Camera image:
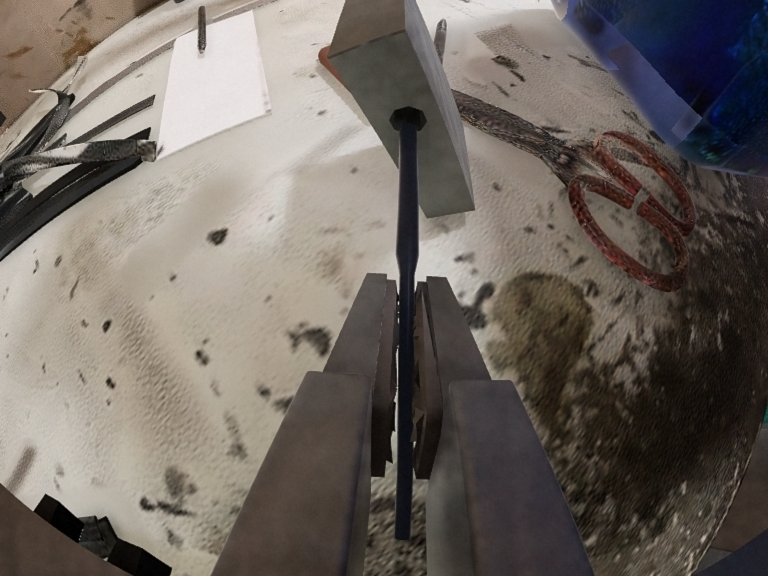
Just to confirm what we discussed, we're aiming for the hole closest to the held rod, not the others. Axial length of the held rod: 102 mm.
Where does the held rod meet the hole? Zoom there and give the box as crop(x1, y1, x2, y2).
crop(350, 80, 470, 200)
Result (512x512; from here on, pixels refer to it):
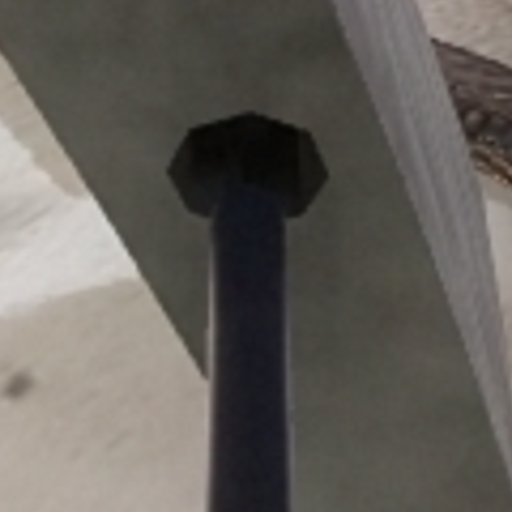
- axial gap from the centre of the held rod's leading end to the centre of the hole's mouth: 2.4 mm

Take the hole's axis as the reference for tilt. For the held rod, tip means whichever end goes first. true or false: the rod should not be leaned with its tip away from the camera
true
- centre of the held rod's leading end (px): (247, 212)
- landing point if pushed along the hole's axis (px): (247, 190)

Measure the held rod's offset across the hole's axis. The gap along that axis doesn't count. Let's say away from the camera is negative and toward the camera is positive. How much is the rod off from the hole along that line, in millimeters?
-1.7 mm

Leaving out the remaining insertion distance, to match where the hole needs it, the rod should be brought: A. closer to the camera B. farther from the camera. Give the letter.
A
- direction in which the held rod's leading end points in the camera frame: [0.04, -0.88, 0.48]
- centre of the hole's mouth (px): (247, 172)

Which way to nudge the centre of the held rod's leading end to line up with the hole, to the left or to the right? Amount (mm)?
right, 0.1 mm

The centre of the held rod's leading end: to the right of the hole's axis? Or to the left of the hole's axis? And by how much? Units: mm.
left, 0.1 mm
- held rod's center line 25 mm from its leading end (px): (249, 454)
